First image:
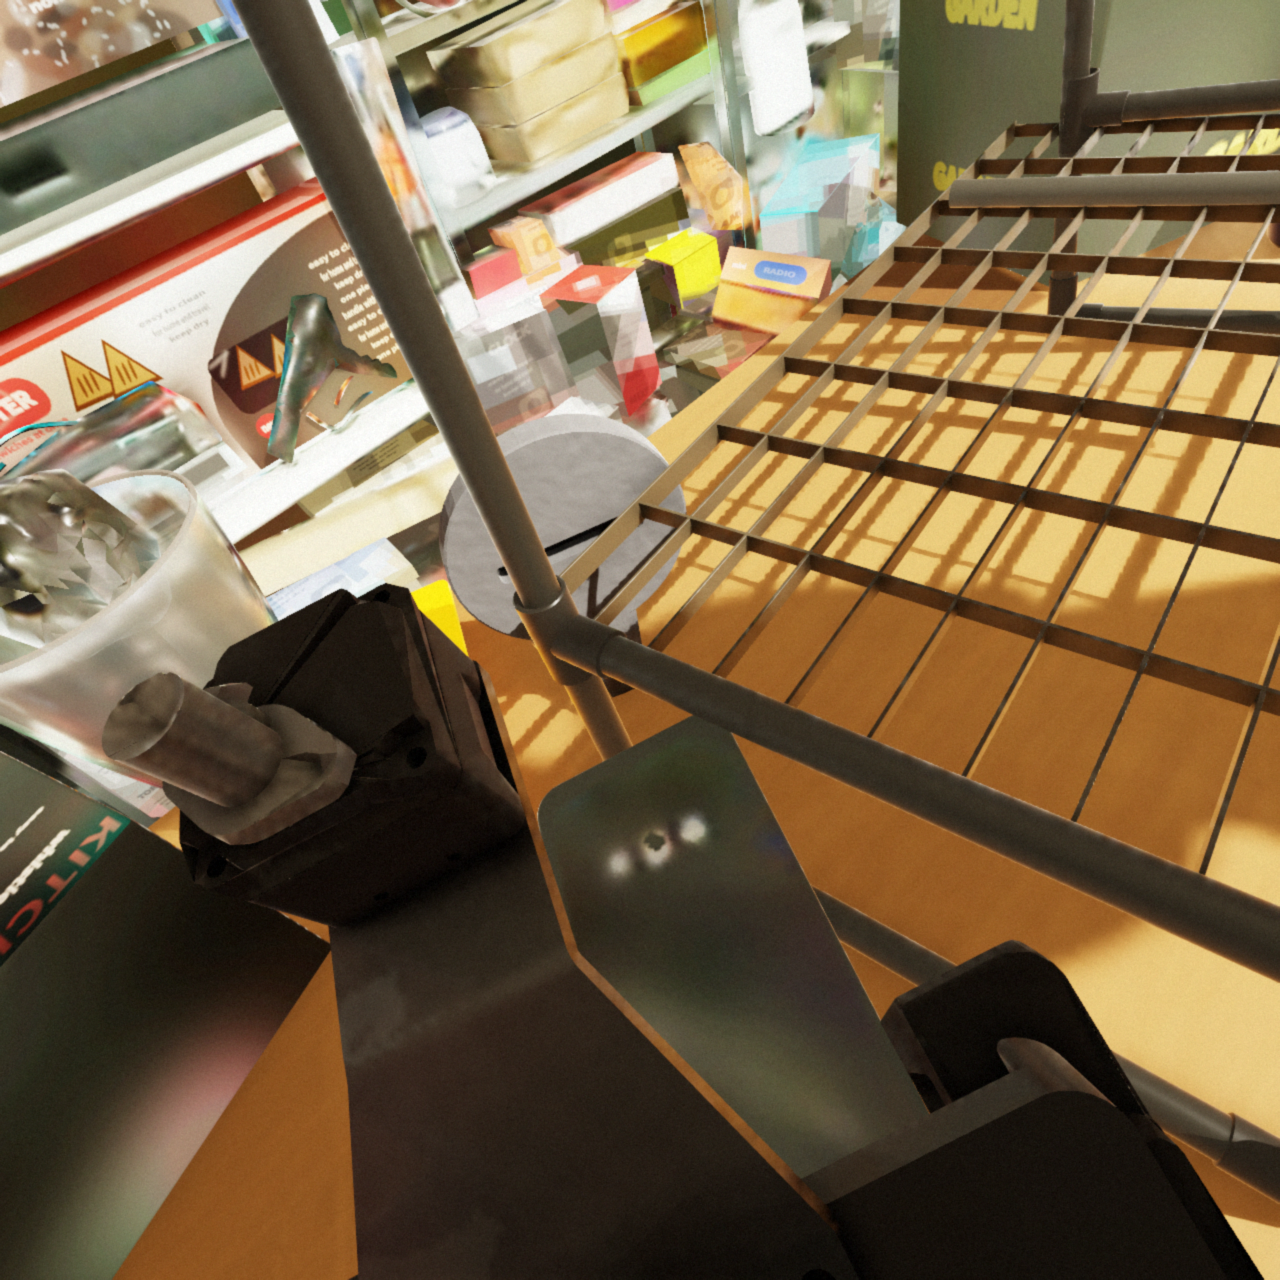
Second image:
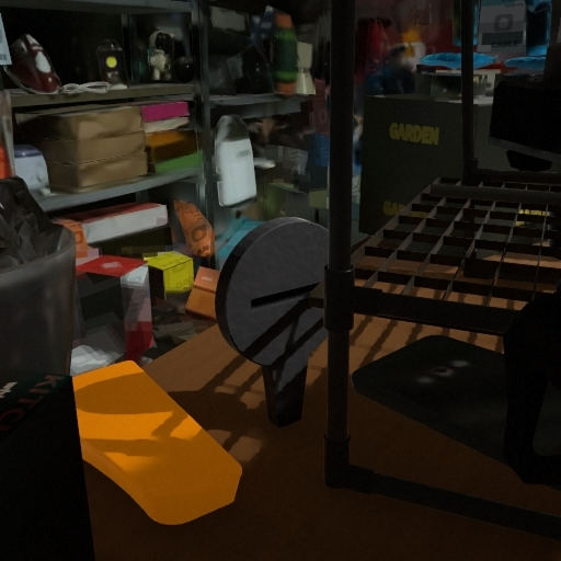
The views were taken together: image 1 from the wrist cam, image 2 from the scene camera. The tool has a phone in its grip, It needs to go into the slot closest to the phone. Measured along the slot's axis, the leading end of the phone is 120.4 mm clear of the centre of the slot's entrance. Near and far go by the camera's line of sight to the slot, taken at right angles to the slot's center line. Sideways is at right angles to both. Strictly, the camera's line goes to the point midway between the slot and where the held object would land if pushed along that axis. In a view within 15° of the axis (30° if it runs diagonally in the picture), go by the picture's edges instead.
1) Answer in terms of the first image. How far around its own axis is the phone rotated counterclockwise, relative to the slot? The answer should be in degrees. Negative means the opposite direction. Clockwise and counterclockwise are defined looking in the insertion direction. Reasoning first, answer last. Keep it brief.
Across its leading end, its midline runs from (550, 796) to (707, 715)
Matched to the slot, that would run from (545, 790) to (710, 723)
So it's rolled about 8° counterclockwise
So: 8
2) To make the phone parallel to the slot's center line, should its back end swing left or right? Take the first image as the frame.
Right
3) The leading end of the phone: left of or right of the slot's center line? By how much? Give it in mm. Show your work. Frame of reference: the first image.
Leading end at (628, 756), slot at (571, 546)
Gap along the axis ≈ 120.4 mm
Pushed straight in, it lands at (540, 557)
Its miss has a component of 32.5 px left
Scale that way ≈ 2.19 px/mm
Offset = 32.5 / 2.19 = 14.8 mm
So: 14.8 mm left
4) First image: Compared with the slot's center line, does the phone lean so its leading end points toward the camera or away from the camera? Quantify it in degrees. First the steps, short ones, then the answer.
If it were straight, the phone would be seen about 55° from end-on
It's seen about 47° from end-on
Its back end leans 55 - 47 = 8° toward the camera, so its leading end points away from the camera
So: 8° away
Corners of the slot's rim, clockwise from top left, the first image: (495, 569), (639, 506), (644, 523), (504, 585)
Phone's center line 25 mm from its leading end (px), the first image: (647, 811)
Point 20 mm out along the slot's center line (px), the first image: (584, 571)
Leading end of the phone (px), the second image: (391, 359)
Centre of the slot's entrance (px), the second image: (291, 295)
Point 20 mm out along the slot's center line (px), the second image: (307, 304)
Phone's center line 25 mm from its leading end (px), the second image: (421, 370)
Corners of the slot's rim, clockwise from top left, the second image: (251, 299), (328, 280), (327, 292), (251, 312)
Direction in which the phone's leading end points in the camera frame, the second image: [-0.52, -0.15, 0.84]
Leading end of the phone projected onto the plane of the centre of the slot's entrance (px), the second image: (274, 298)
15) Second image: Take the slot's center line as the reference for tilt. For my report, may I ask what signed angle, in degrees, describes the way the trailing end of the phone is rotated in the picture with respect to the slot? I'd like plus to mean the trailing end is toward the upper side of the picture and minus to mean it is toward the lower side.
+5°
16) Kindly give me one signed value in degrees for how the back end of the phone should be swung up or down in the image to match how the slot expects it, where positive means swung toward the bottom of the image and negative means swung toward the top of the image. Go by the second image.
+5°
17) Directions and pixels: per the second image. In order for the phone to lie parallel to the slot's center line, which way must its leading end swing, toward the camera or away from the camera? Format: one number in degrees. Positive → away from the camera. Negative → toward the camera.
-7
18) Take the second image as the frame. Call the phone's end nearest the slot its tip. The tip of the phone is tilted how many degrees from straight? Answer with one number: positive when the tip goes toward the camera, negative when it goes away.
-7°
